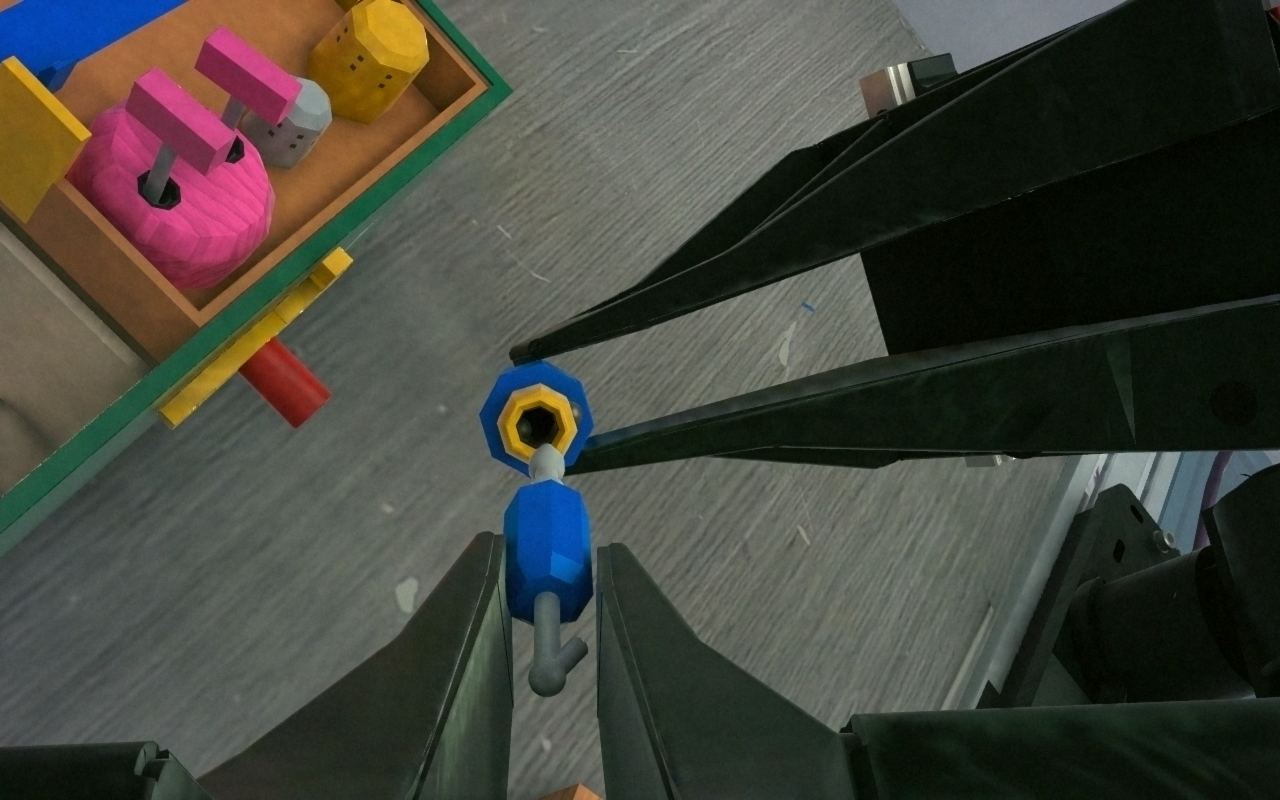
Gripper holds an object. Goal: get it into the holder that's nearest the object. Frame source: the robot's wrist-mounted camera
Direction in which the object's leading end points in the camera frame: [-0.06, -0.42, 0.91]
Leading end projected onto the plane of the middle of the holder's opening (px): x=547, y=427
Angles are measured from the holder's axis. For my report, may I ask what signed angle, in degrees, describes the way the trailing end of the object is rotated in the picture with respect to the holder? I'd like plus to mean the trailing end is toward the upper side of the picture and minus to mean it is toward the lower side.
-20°
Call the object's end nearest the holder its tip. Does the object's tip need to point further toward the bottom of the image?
Yes
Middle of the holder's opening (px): x=537, y=427
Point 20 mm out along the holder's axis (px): x=535, y=442
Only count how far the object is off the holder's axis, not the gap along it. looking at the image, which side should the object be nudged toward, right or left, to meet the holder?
left
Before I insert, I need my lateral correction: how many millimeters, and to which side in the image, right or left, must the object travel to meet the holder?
1.5 mm, left
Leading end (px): x=546, y=448
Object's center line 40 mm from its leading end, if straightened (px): x=543, y=495
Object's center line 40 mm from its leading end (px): x=547, y=629
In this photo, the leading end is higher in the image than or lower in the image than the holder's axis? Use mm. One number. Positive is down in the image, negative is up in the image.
0.0
